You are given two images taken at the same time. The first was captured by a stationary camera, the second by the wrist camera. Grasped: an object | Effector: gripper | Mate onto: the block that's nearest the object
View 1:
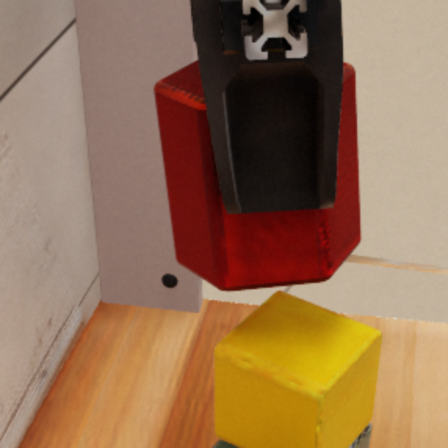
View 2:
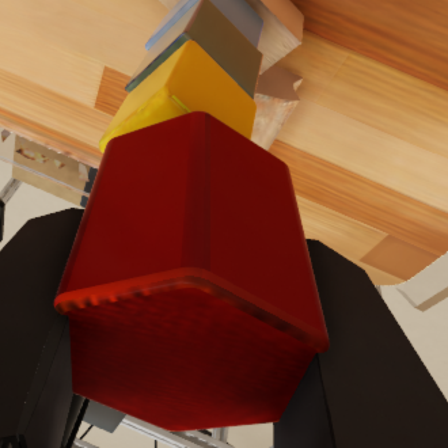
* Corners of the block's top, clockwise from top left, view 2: (95, 149), (165, 90), (246, 166), (168, 211)
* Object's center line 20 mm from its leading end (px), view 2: (186, 261)
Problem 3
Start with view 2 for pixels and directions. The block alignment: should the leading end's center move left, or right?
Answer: Left
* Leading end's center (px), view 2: (190, 190)
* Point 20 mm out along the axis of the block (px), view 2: (144, 212)
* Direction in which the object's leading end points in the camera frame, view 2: [0.10, -0.58, 0.81]
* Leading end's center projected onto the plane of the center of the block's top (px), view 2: (205, 145)
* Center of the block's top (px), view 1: (299, 335)
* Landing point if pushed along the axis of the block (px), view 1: (267, 313)
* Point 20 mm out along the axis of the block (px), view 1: (303, 263)
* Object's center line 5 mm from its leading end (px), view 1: (267, 233)
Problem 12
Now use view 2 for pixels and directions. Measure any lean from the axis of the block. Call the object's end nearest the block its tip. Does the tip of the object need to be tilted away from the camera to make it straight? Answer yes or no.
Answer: no
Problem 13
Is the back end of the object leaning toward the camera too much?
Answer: Yes
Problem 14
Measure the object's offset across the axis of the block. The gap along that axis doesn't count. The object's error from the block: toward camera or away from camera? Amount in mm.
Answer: Toward camera, 8.1 mm.
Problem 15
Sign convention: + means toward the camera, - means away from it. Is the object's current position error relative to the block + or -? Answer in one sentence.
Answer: The error is +.
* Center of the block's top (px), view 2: (167, 157)
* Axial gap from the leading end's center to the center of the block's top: 16.5 mm
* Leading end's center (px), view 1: (269, 254)
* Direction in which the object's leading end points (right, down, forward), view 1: [0.05, 0.87, 0.49]
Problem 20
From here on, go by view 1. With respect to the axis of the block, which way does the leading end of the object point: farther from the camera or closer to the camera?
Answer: Closer
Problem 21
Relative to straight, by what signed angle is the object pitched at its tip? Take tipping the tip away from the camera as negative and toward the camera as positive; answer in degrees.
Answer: +9.3°
